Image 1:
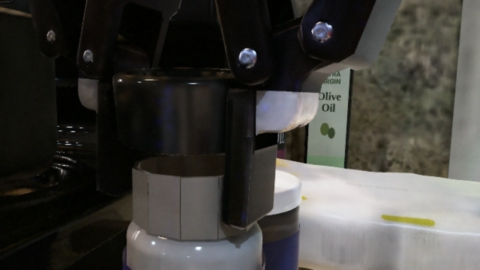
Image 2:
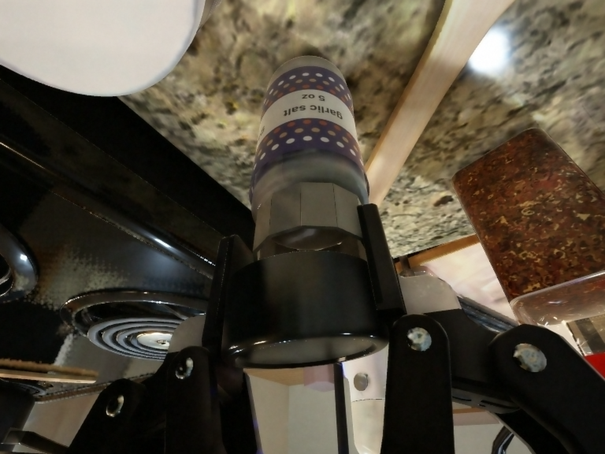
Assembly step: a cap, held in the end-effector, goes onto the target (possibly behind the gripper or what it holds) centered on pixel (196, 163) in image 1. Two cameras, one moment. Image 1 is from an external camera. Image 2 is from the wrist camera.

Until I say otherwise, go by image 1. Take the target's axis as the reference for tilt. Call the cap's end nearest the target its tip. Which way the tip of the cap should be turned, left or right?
It should be turned to the left.

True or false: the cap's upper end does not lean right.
true

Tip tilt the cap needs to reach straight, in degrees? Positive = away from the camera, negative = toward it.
-6°

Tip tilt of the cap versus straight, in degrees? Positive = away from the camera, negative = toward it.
+6°

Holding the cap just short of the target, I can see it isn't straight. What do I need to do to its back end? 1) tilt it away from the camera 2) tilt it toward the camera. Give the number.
1

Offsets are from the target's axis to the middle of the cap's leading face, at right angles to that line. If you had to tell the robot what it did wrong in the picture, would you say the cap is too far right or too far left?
I'd say it's too far left.

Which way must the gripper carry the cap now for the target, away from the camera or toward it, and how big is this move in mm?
Toward the camera, 2.8 mm.

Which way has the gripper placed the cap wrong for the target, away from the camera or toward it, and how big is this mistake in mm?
Away from the camera, 2.8 mm.

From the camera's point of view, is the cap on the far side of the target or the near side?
The far side
